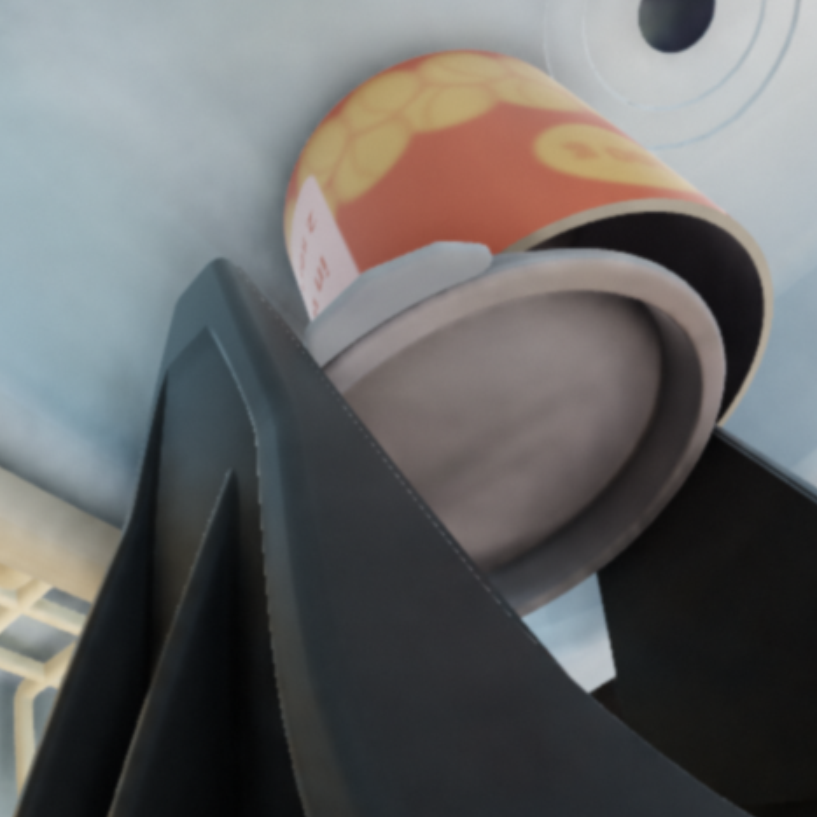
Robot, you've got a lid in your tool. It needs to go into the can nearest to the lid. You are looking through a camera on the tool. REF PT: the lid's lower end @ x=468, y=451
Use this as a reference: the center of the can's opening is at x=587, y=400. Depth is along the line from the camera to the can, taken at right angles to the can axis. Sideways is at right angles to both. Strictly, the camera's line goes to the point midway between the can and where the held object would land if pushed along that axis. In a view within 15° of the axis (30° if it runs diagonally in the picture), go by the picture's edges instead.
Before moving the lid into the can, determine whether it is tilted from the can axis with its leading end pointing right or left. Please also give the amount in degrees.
3 degrees left
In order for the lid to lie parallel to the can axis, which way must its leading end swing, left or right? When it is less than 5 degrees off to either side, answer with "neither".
neither
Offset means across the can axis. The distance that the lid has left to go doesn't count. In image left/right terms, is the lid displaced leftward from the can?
Yes
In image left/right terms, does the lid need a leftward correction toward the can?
No
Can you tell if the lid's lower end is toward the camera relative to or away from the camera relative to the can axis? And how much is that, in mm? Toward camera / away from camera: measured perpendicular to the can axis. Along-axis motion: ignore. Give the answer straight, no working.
8.5 mm toward
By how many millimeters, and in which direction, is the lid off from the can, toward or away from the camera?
8.5 mm toward the camera
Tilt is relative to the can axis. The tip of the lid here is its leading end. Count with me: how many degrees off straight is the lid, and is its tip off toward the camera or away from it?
2 degrees, toward the camera.
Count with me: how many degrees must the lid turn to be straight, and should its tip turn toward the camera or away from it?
2 degrees, away from the camera.
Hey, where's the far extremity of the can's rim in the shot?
x=633, y=497
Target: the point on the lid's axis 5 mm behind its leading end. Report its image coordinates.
x=486, y=479
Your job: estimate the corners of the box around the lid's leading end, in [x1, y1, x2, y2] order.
[241, 251, 662, 595]
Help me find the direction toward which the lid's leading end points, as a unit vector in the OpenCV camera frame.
[-0.43, -0.60, 0.67]
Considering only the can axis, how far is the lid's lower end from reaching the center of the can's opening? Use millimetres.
3.5 mm
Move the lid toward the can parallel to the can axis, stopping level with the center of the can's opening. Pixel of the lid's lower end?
x=458, y=431
